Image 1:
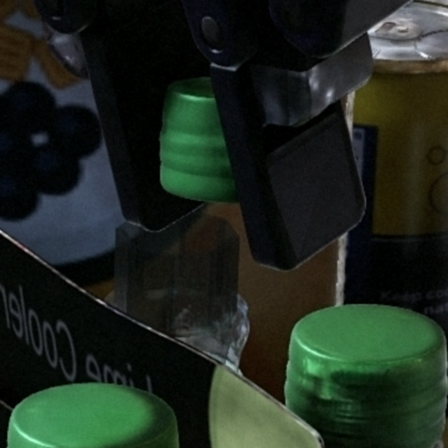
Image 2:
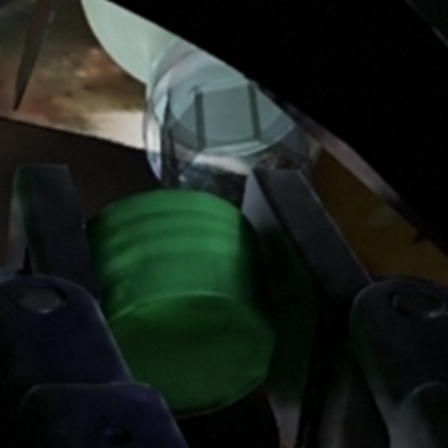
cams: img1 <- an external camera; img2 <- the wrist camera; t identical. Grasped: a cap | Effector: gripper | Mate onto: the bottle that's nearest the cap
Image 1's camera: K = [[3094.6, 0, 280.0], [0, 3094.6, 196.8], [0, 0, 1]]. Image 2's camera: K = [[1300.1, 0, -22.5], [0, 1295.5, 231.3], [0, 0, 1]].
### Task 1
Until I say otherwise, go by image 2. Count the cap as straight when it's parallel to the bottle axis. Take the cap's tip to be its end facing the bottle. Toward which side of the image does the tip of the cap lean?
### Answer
Left
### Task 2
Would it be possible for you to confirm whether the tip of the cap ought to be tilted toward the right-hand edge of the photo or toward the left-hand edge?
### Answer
It ought to be tilted toward the right-hand edge.
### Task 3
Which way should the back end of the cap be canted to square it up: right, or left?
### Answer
It should be canted left.
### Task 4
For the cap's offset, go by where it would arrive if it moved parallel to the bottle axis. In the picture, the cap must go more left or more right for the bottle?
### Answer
More right
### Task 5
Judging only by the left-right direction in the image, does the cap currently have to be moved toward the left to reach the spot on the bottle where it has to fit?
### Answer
No
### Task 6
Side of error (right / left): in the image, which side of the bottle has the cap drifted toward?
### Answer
Left
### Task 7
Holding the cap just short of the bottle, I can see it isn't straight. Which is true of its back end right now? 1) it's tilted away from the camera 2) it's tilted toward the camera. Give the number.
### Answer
1
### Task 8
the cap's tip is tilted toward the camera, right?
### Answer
yes
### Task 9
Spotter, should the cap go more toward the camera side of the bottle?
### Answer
Yes
